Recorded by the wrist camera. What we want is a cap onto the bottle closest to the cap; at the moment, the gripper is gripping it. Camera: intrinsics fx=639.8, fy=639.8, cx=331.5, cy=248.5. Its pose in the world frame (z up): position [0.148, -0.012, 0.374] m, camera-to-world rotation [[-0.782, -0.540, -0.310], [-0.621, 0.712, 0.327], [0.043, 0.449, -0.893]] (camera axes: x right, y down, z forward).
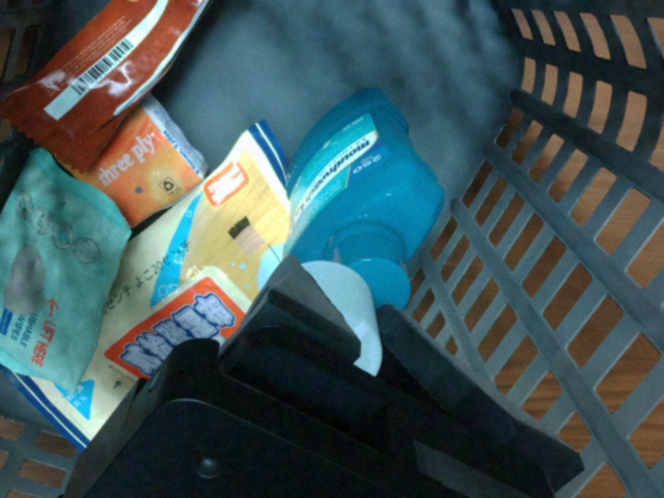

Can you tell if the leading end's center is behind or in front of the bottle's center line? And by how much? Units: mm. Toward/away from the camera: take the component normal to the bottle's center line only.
4.9 mm in front

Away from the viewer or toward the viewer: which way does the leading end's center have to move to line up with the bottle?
away

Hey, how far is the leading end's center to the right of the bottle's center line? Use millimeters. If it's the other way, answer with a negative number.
-17.0

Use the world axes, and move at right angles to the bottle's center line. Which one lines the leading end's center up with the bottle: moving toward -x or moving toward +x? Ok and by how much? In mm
15.5 mm -x

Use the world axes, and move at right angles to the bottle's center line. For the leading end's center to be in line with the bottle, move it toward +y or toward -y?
-y

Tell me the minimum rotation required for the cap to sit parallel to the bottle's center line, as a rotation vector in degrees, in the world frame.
[3, 2, 0]

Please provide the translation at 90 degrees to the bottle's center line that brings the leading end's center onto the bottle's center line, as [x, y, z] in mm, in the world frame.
[-15.5, -8.6, 0.0]

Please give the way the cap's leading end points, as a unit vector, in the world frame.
[0.04, -0.06, -1.00]

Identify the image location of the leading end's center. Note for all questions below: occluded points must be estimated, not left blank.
[319, 304]

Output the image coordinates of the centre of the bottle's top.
[372, 293]

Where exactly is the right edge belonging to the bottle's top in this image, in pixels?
[411, 289]

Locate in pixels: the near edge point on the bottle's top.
[368, 259]

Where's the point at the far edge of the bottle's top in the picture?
[375, 326]

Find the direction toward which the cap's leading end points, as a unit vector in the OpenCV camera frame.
[-0.04, -0.51, 0.86]

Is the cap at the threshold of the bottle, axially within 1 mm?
no

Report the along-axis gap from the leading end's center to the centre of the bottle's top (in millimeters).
10.6

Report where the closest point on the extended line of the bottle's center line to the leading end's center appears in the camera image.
[375, 311]

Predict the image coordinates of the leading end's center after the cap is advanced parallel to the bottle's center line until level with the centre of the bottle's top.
[318, 287]
